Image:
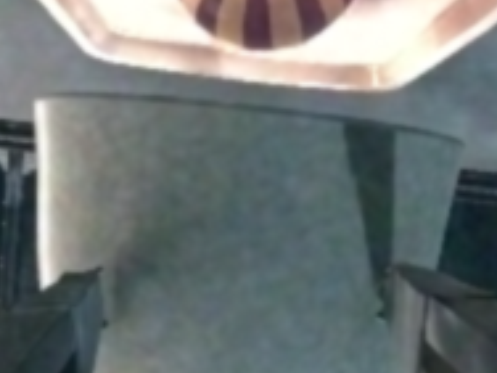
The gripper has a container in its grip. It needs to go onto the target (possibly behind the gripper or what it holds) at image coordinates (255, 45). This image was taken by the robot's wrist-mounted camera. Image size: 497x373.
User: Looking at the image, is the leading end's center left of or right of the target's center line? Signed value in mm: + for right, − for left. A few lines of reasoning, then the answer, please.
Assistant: Leading end at x=248, y=123, target at x=255, y=45
Gap along the axis ≈ 20.5 mm
Pushed straight on, it lands at x=256, y=53
Its miss has a component of 1.7 px right
Scale that way ≈ 3.44 px/mm
Offset = 1.7 / 3.44 = 0.5 mm
Answer: 0.5

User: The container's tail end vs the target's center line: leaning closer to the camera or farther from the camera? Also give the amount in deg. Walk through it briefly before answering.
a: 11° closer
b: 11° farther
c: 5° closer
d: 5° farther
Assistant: If it were straight, the container would be seen about 81° from end-on
It's seen about 86° from end-on
Its tail end leans 86 - 81 = 5° farther from the camera, so its leading end points closer to the camera
Answer: d

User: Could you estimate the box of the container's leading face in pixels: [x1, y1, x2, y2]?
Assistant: [34, 90, 465, 146]

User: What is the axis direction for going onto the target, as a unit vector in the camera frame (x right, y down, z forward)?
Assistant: [0.11, -0.99, -0.11]

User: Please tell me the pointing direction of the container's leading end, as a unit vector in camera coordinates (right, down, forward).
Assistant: [0.10, -0.98, -0.18]

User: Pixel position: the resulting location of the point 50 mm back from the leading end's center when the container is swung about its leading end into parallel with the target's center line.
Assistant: x=230, y=288
